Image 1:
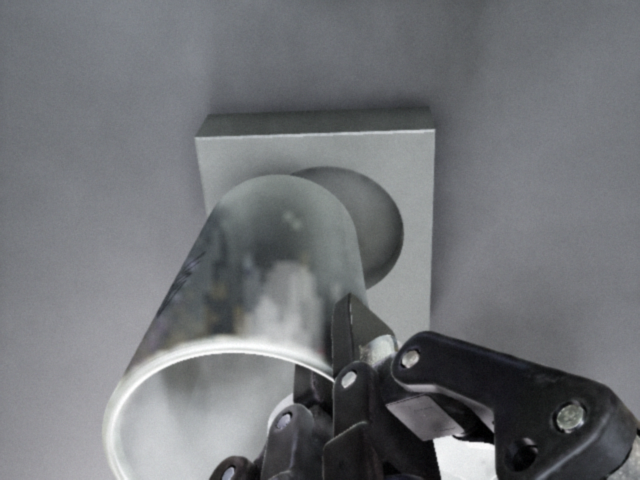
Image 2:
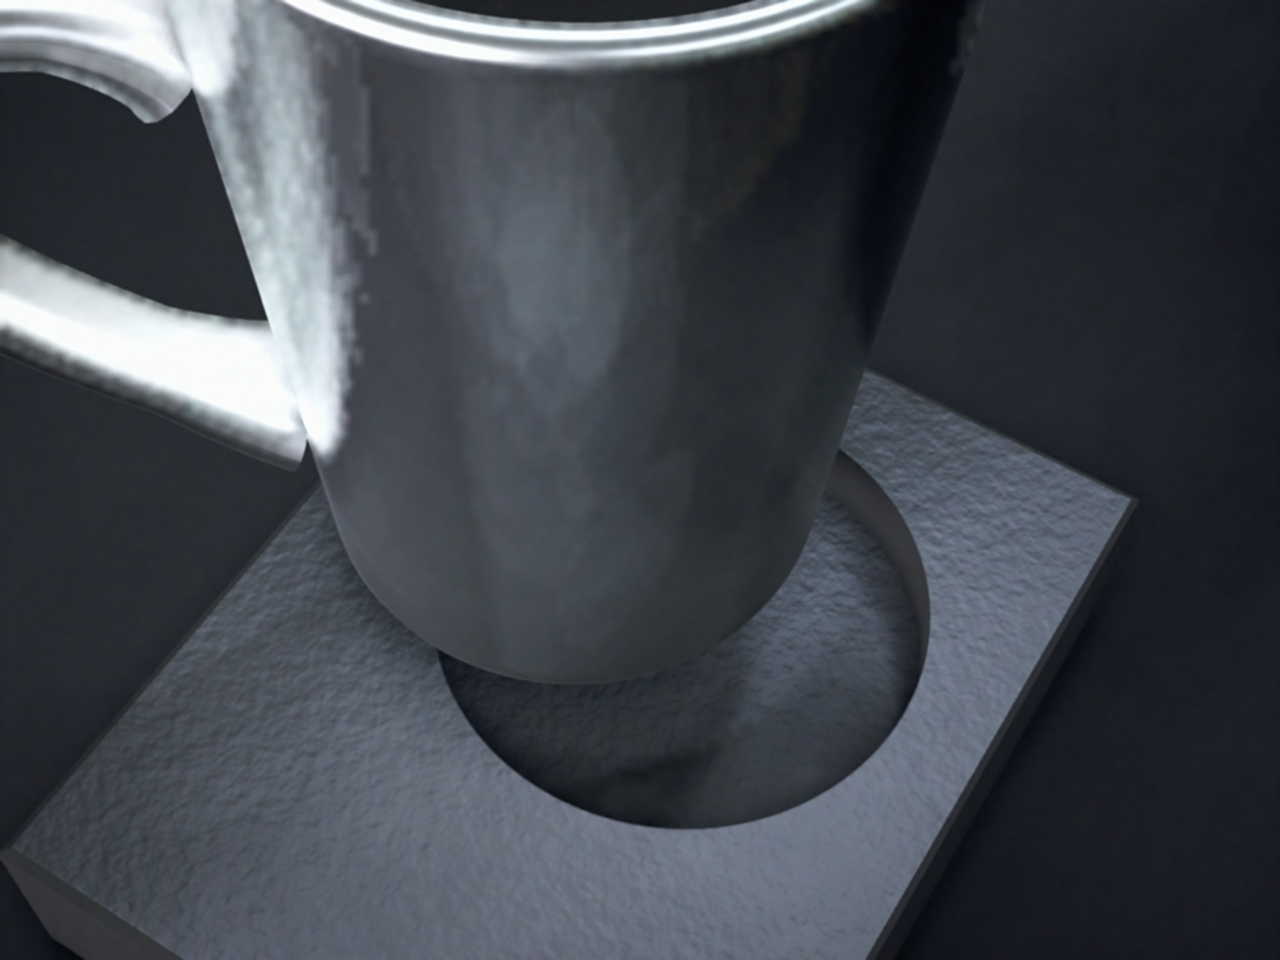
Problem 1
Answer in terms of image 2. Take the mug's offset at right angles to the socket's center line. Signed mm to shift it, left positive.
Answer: -15.3 mm
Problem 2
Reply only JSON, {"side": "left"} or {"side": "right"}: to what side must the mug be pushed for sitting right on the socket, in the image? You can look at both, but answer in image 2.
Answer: {"side": "right"}
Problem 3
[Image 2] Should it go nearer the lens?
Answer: Yes
